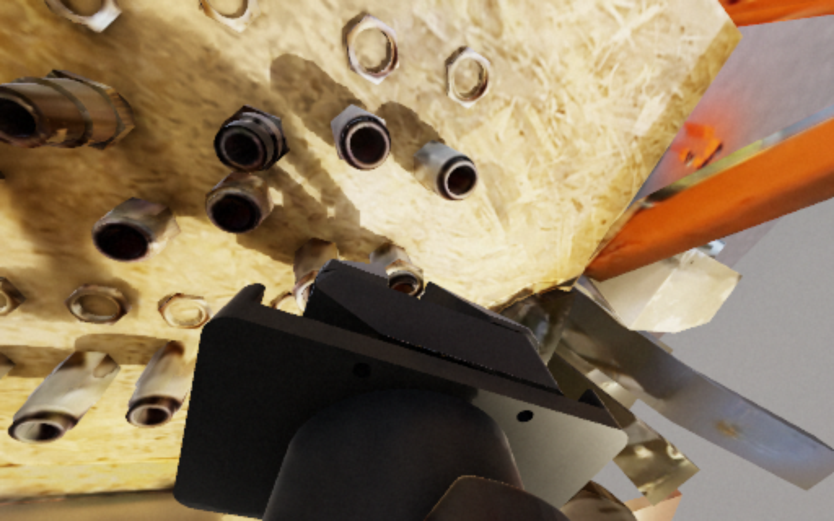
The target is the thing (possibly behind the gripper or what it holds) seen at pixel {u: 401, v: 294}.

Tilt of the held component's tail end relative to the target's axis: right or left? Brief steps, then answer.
Leading end at x=401, y=281
10 mm back along its center line: x=401, y=291
If it were straight, that would be at x=405, y=291
The difference has a component of 4.5 px left
At about 1.85 px/mm, that's 4.5 / 1.85 = 2.4 mm
Its tail end leans asin(2.4 / 10) = 14° that way, so its leading end points right
=> Left
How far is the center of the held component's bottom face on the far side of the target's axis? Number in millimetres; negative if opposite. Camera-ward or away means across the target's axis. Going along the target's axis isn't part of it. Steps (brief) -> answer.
Leading end at x=401, y=281, target at x=401, y=294
Gap along the axis ≈ 3.8 mm
Pushed straight on, it lands at x=400, y=277
Its miss has a component of 16.0 px closer to the camera
Scale that way ≈ 1.35 px/mm
Offset = 16.0 / 1.35 = 11.9 mm
=> -11.9
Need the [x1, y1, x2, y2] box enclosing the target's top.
[384, 279, 418, 308]
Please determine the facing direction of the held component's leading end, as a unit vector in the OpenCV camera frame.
[-0.01, -0.47, 0.88]
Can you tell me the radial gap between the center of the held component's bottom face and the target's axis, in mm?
12.2 mm
